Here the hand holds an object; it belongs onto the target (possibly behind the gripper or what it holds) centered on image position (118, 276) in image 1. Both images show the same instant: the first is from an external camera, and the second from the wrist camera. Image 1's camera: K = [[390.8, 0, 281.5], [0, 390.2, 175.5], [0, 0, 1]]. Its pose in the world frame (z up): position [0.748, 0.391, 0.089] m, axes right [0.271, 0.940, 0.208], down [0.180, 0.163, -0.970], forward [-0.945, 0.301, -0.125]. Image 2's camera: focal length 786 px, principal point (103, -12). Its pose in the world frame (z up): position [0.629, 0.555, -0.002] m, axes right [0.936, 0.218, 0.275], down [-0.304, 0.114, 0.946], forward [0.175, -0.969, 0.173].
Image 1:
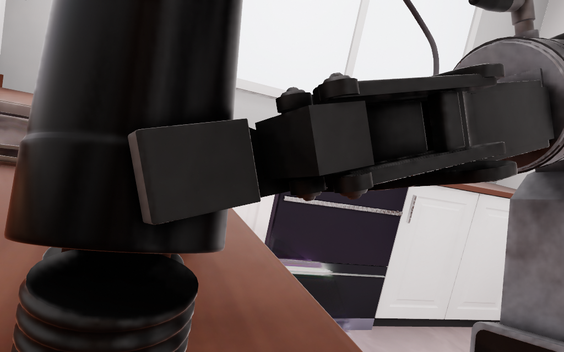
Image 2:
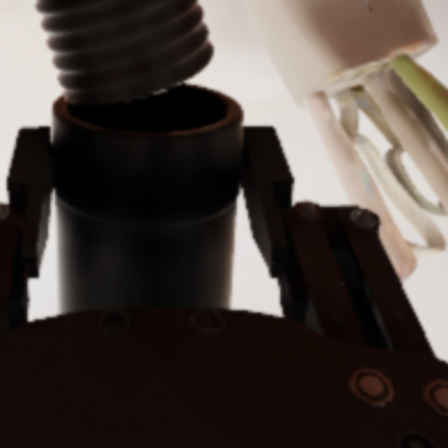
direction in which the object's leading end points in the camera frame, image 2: [0.01, -0.99, -0.16]
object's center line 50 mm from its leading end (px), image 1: (152, 27)
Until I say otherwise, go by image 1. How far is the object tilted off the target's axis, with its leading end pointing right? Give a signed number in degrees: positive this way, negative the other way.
2
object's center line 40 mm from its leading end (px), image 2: (144, 268)
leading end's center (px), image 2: (147, 104)
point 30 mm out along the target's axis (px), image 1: (140, 142)
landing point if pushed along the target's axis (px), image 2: (138, 73)
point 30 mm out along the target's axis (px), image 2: (172, 193)
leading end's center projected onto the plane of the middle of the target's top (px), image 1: (118, 276)
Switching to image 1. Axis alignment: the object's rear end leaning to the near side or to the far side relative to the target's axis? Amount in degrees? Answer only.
far side, 16°
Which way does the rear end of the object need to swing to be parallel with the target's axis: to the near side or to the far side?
near side
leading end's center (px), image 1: (124, 243)
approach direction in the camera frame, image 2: [-0.28, -0.95, -0.17]
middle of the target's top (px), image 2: (137, 73)
